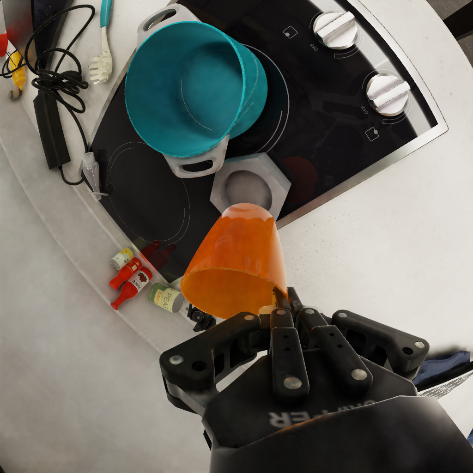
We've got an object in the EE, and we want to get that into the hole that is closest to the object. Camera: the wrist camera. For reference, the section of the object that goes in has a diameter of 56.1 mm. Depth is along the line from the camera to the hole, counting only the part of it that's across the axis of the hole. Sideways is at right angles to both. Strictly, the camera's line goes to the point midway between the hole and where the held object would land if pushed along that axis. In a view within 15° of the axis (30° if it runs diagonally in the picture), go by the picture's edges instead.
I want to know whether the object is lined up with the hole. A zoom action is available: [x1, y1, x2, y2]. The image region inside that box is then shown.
[170, 140, 370, 340]
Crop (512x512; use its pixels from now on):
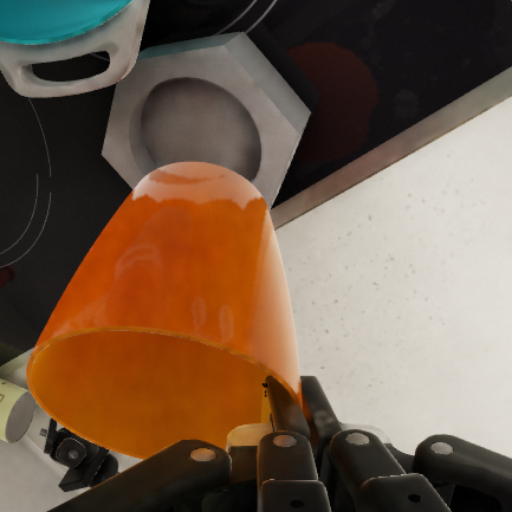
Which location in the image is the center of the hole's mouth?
[192, 145]
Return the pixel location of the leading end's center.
[199, 215]
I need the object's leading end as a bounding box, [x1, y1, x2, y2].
[131, 159, 270, 262]
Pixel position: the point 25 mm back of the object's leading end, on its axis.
[189, 266]
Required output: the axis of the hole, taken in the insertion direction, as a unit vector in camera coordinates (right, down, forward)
[0.37, -0.52, 0.77]
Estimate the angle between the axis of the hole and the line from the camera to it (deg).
30
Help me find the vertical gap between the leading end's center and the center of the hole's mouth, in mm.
33
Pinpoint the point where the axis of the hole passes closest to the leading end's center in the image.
[161, 179]
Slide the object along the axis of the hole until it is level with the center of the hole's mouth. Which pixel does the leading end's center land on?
[226, 177]
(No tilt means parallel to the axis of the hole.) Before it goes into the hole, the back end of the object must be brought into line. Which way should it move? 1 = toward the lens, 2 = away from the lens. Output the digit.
1
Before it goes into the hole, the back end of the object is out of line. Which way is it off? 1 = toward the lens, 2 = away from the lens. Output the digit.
2
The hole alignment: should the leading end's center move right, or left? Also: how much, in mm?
19 mm left
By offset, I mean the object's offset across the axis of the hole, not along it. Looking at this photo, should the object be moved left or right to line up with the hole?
It should be moved left.
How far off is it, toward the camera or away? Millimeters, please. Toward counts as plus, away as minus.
-2 mm
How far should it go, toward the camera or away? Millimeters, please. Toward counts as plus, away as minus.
+2 mm
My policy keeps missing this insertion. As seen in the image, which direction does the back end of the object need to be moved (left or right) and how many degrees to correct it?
Left, 17 degrees
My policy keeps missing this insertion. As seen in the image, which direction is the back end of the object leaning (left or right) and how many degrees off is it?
Right, 17 degrees
